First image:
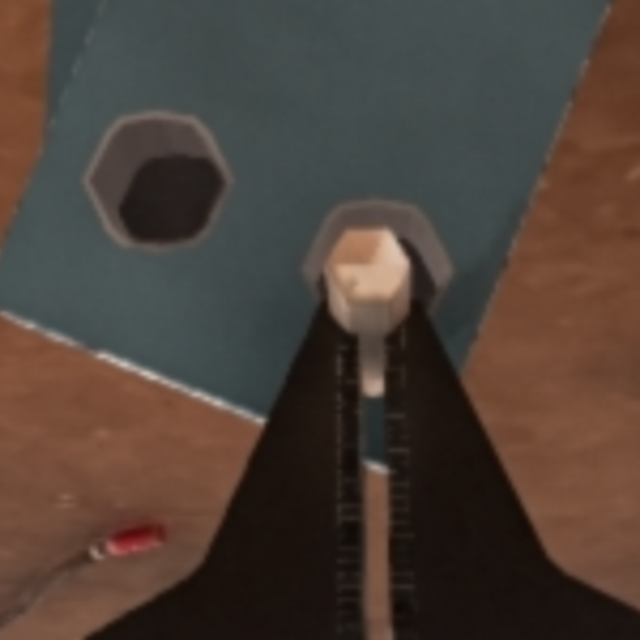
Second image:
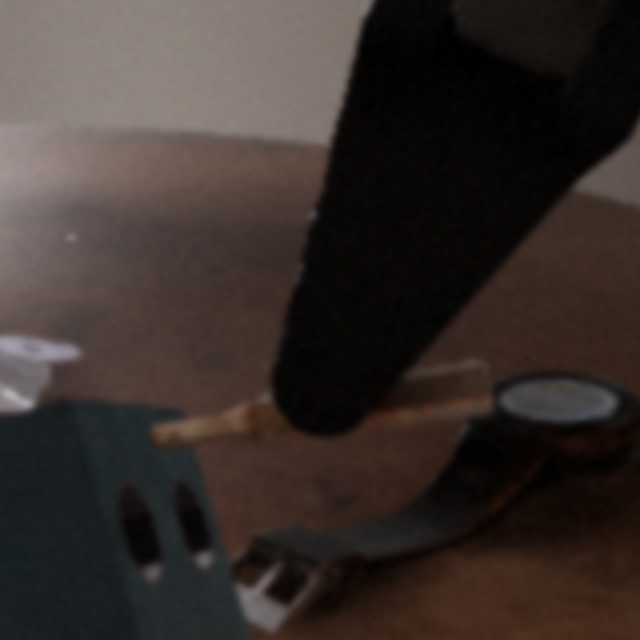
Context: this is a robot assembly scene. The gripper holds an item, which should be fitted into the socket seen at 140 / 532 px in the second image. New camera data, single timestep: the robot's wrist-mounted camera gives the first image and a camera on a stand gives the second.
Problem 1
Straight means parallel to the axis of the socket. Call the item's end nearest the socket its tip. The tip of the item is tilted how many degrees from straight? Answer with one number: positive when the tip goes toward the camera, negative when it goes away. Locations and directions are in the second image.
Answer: +4°

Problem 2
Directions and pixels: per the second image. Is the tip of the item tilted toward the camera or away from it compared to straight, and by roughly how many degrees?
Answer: Toward the camera, 4°

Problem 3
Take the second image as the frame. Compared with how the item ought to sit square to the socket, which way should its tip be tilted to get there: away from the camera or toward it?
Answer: Away from the camera

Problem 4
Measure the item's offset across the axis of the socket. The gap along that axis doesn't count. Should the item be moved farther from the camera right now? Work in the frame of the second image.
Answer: Yes

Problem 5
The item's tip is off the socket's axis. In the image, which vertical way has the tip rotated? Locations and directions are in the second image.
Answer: Up

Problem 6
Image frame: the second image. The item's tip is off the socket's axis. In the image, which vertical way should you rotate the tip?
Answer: Down

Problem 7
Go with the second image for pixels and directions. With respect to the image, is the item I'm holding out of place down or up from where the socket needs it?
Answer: up
